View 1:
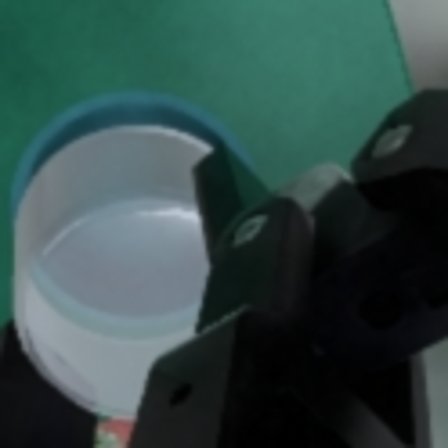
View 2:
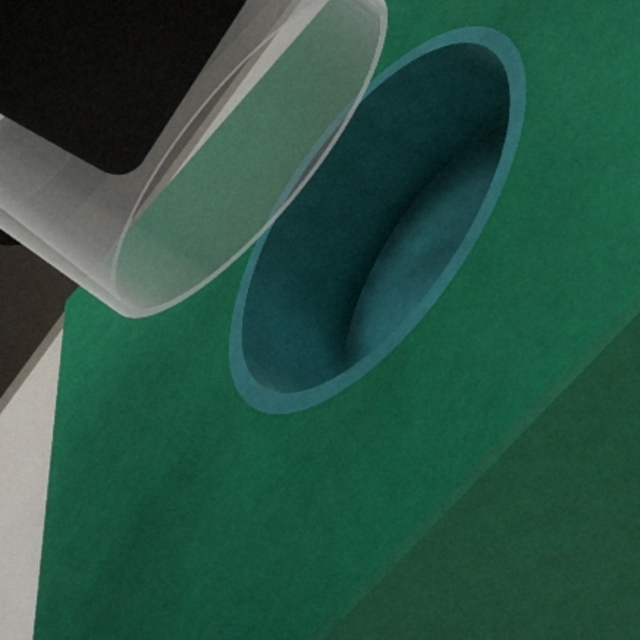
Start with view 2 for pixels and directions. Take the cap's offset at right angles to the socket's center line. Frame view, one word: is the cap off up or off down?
down

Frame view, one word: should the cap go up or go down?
up

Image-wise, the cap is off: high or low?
Low

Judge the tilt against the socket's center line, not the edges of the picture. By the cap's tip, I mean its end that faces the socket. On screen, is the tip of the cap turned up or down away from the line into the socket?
down

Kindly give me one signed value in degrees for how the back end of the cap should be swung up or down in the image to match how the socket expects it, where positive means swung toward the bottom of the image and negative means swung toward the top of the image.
+4°

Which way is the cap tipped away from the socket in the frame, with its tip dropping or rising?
dropping

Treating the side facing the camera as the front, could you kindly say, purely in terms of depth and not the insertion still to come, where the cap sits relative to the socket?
Behind it
